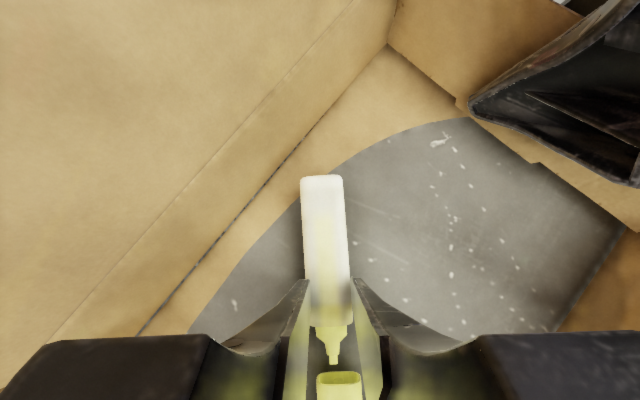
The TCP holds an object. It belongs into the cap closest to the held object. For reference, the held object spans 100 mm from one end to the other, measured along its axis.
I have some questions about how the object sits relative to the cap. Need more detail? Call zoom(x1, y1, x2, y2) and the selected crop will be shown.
zoom(280, 270, 410, 400)
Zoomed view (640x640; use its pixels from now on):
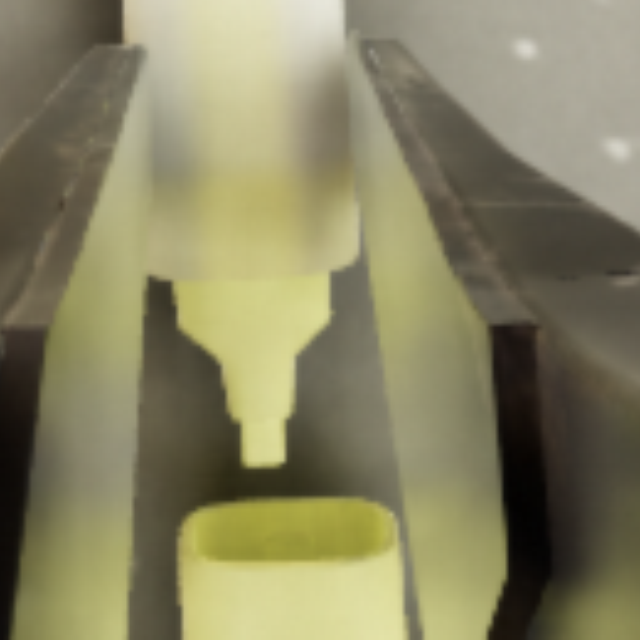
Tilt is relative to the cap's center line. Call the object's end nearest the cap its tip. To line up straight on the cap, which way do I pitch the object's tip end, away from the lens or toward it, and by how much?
Toward the lens, 9°
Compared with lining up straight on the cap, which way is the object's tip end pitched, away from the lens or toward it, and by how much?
Away from the lens, 9°
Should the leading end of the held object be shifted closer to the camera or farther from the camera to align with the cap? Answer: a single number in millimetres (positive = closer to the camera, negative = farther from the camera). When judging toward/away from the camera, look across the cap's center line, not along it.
-2
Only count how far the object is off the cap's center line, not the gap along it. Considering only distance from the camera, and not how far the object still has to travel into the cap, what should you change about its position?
Move it farther from the camera
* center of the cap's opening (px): (288, 530)
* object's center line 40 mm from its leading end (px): (238, 90)
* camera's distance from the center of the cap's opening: 17.6 cm
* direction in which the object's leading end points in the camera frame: [0.07, 1.00, -0.01]
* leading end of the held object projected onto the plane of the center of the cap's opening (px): (269, 541)
